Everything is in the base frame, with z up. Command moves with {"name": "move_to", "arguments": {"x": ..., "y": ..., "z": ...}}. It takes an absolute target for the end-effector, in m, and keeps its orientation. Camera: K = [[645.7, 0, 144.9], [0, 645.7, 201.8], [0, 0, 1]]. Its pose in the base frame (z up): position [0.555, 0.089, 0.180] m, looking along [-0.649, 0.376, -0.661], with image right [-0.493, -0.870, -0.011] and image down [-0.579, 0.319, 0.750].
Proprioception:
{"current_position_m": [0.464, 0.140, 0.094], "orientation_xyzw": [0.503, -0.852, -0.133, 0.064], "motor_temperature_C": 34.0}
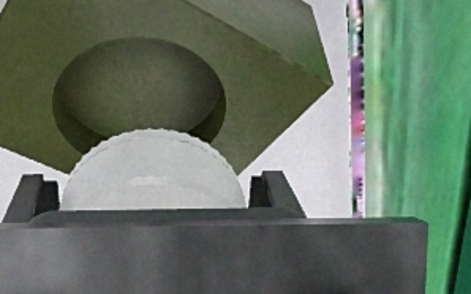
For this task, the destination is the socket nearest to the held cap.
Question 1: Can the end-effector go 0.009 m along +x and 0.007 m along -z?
{"name": "move_to", "arguments": {"x": 0.473, "y": 0.140, "z": 0.087}}

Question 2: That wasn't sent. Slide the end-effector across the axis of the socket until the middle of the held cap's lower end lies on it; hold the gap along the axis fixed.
{"name": "move_to", "arguments": {"x": 0.466, "y": 0.143, "z": 0.094}}
